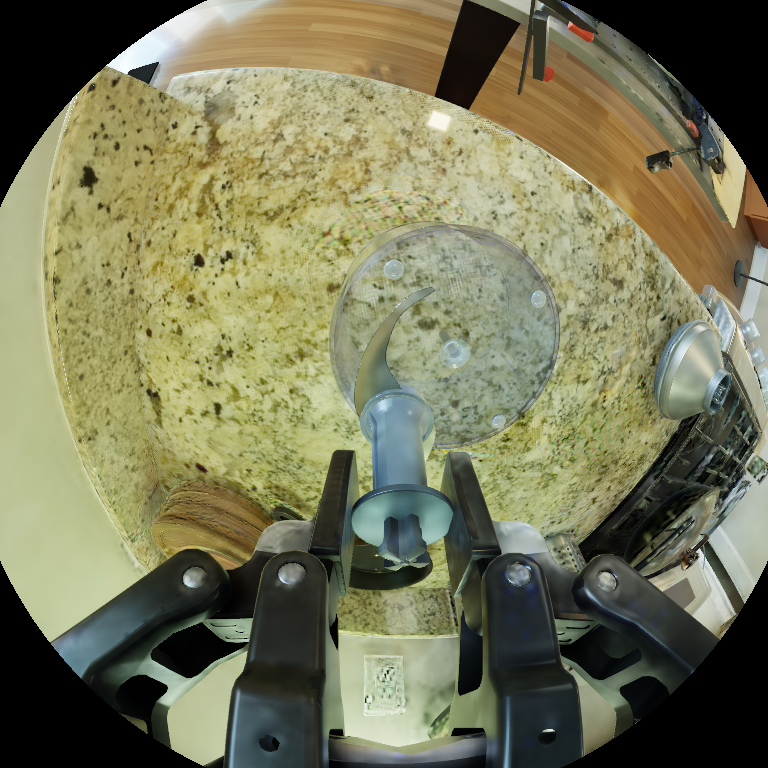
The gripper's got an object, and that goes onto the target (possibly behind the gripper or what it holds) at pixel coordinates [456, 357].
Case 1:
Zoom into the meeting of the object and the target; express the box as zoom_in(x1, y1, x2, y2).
zoom_in(190, 180, 660, 650)
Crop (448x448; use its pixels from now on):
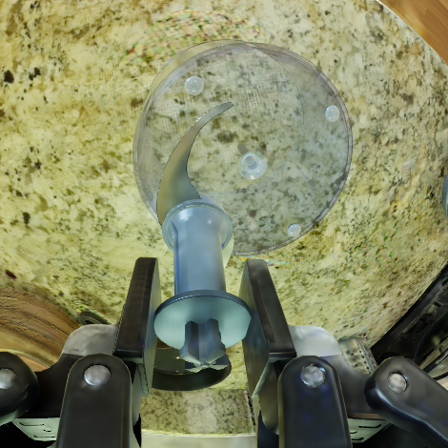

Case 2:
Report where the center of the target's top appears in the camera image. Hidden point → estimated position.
(253, 168)

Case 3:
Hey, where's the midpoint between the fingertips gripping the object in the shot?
(202, 280)

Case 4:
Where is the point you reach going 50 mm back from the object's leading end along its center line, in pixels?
(201, 309)

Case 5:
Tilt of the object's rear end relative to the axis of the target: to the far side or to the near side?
Near side

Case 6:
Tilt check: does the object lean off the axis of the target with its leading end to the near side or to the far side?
Far side

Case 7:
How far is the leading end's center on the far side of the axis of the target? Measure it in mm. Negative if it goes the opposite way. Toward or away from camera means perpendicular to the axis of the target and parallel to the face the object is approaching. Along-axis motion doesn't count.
+5.9

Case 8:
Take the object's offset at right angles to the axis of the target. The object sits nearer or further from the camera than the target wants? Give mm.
Further, 5.9 mm.

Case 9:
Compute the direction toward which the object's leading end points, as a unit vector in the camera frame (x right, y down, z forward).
[0.01, -0.44, 0.90]

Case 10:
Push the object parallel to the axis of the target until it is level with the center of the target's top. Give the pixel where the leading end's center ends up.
(194, 199)

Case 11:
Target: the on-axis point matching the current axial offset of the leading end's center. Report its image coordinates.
(264, 186)

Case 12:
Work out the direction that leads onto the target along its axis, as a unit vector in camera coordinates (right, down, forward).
[-0.02, -0.46, 0.89]
